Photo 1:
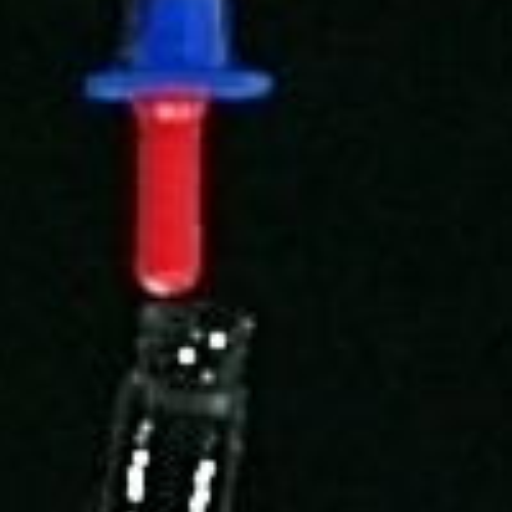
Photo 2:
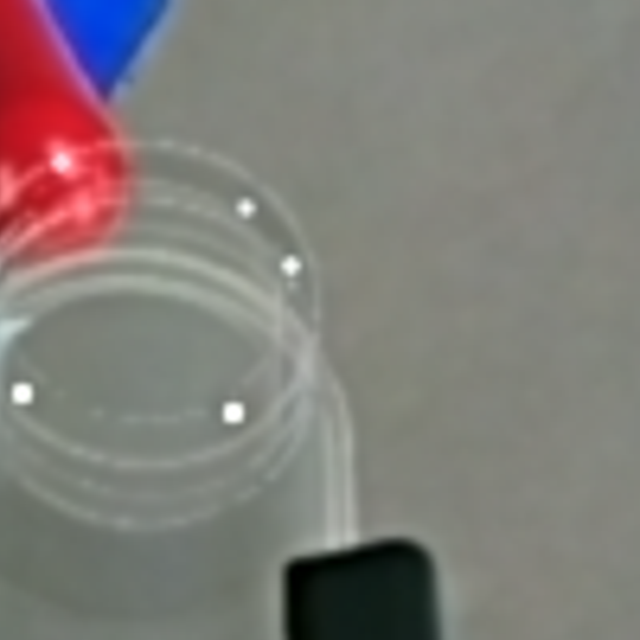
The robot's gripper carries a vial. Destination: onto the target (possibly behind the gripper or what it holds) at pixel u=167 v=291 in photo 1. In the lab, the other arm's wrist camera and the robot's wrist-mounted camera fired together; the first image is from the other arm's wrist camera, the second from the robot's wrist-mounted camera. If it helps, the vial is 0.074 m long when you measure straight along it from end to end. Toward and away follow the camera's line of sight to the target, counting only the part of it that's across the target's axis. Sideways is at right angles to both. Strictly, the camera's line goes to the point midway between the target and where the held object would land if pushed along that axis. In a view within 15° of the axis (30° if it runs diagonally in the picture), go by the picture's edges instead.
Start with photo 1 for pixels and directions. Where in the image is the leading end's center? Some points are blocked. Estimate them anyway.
(196, 314)
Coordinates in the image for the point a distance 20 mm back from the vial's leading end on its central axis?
(181, 400)
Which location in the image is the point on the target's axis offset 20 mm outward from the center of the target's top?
(165, 383)
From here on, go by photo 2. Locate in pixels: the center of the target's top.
(51, 214)
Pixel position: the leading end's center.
(143, 295)
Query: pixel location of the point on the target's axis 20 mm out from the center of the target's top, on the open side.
(124, 367)
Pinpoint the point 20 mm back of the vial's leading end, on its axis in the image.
(131, 463)
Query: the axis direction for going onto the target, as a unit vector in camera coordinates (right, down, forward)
[-0.30, -0.61, 0.73]
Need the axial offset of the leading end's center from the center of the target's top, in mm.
4.7 mm
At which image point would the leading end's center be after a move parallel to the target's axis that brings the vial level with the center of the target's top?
(126, 261)
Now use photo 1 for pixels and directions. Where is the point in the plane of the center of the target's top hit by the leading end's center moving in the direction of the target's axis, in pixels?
(196, 292)
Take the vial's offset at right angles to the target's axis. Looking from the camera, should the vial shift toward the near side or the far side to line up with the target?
Far side
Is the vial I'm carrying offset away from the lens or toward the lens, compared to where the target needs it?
It's offset toward the lens.
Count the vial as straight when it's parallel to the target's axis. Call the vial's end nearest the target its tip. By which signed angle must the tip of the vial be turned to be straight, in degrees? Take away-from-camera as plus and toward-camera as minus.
+14°
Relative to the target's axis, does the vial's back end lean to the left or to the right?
left
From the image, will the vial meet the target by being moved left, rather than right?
Yes
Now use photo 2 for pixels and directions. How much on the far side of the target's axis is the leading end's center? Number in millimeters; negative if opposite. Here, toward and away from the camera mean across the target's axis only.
5.7
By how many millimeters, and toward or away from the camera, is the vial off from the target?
5.7 mm away from the camera.
